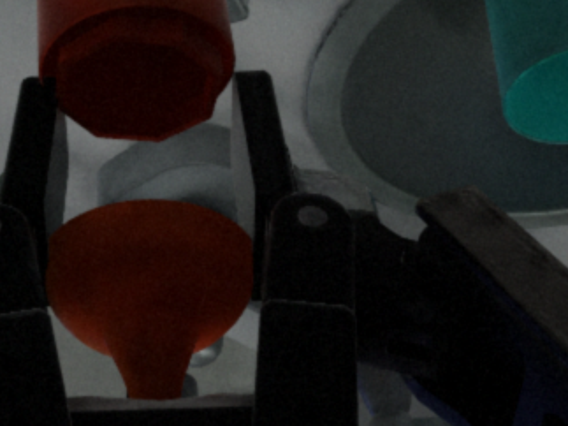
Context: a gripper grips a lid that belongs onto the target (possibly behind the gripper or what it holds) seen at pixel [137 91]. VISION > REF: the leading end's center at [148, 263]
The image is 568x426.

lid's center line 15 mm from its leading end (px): [148, 346]
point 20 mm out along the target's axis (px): [137, 189]
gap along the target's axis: 27 mm
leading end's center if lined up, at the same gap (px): [137, 226]
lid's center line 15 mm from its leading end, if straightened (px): [149, 350]
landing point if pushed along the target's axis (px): [147, 131]
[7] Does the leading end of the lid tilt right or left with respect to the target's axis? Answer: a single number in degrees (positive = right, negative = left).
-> 1
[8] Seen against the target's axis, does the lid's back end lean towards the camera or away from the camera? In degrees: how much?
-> 4° towards
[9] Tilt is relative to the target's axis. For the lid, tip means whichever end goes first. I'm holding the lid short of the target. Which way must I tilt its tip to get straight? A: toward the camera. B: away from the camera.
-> A
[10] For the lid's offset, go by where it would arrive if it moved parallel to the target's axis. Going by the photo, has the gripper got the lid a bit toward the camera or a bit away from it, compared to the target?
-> A bit away from the camera, 11 mm.
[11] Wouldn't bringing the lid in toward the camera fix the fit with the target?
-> Yes
